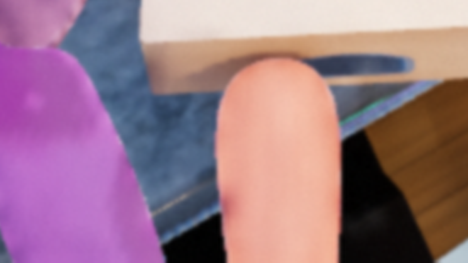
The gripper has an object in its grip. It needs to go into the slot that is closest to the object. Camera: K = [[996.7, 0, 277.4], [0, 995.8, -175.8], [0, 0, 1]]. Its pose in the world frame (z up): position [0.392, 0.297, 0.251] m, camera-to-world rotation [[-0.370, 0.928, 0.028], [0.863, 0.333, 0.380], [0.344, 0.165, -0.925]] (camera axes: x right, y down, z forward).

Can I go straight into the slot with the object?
No. Swing the object's back end 3° away from the camera, pivoting on its leading end. Shift the object 13.3 mm right and 5.7 mm away from the camera. Then push it straight in.

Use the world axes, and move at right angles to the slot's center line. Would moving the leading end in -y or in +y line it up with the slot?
+y

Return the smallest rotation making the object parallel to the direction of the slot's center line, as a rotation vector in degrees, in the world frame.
[-2, 2, 2]

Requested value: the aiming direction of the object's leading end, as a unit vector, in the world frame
[-0.63, -0.01, -0.78]
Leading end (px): [277, 64]
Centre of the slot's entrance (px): [346, 65]
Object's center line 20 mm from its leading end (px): [281, 163]
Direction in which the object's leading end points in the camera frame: [-0.04, -0.71, 0.70]
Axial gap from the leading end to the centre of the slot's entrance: 1.4 mm
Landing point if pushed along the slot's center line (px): [276, 57]
